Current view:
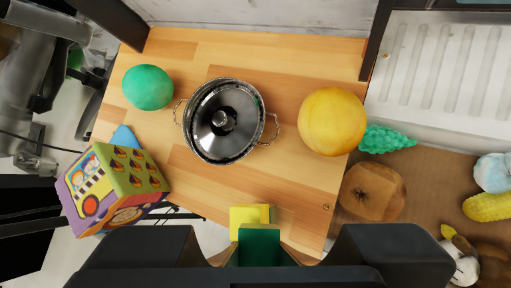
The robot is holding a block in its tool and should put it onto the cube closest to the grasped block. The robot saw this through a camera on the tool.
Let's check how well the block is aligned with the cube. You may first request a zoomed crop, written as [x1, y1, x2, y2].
[210, 158, 340, 288]
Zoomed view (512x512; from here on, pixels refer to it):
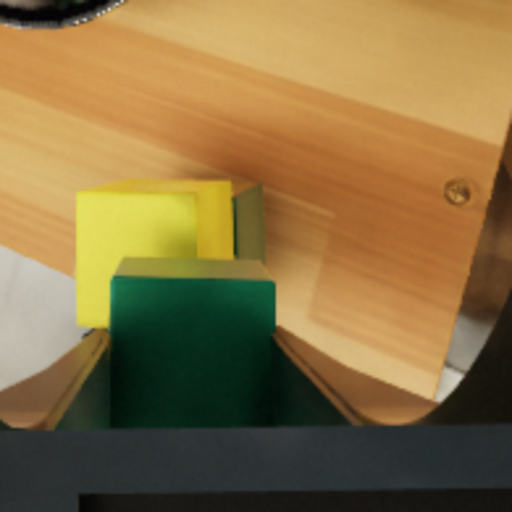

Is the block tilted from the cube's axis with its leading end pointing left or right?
left

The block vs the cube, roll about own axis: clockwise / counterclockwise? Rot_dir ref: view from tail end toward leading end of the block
clockwise

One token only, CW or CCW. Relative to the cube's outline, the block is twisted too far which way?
CW

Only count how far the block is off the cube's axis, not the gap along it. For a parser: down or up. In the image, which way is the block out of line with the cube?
down

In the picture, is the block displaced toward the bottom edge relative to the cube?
Yes

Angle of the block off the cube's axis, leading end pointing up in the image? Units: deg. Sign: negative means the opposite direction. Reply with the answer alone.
-4.6

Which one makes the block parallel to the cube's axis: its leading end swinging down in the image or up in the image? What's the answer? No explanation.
up

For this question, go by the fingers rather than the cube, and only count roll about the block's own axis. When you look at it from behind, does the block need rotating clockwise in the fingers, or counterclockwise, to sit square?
counterclockwise

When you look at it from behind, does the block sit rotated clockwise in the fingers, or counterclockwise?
clockwise

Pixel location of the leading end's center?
(189, 332)

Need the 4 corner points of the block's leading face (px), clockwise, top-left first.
(121, 255), (261, 259), (260, 413), (115, 408)

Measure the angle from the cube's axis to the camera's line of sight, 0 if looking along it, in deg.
25.5

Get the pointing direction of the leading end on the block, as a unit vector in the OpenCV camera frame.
[0.00, 0.24, 0.97]

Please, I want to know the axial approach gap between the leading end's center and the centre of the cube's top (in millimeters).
8.8

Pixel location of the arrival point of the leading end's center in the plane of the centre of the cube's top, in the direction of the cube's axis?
(203, 321)
